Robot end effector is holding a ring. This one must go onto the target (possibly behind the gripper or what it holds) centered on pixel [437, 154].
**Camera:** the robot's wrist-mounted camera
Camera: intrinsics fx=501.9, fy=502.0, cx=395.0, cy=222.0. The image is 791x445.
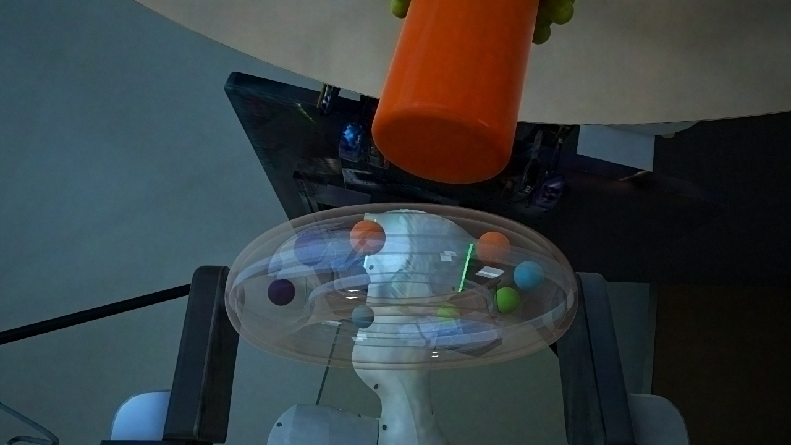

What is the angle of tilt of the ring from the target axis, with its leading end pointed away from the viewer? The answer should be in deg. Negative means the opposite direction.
5

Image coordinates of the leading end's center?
(400, 263)

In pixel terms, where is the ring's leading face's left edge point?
(255, 259)

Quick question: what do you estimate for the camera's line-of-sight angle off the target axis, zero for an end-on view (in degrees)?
61

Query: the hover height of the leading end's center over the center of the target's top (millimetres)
33.5

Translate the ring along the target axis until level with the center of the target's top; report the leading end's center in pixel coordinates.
(429, 152)
